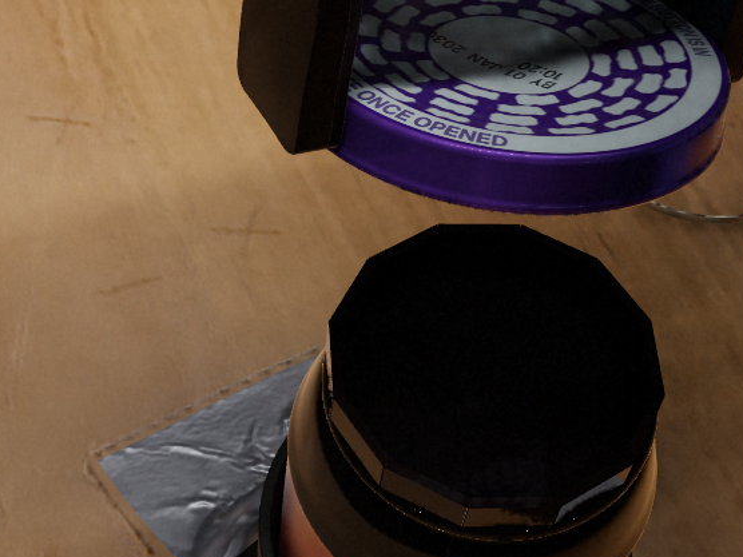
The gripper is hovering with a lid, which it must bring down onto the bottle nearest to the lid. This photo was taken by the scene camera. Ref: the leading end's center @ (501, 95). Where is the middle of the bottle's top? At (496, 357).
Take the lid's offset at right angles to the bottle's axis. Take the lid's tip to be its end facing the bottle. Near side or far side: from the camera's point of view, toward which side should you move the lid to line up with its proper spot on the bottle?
Near side
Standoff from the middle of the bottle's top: 55.6 mm
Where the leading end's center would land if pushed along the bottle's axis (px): (453, 296)
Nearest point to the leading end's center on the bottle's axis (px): (553, 162)
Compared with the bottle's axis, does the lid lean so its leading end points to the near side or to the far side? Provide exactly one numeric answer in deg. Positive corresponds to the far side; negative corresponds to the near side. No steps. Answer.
-19.9
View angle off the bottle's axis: 32.9°
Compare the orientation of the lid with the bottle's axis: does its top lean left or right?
Left
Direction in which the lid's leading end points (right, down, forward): [-0.08, 0.80, 0.60]
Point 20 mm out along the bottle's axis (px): (514, 295)
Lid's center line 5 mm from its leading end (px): (506, 66)
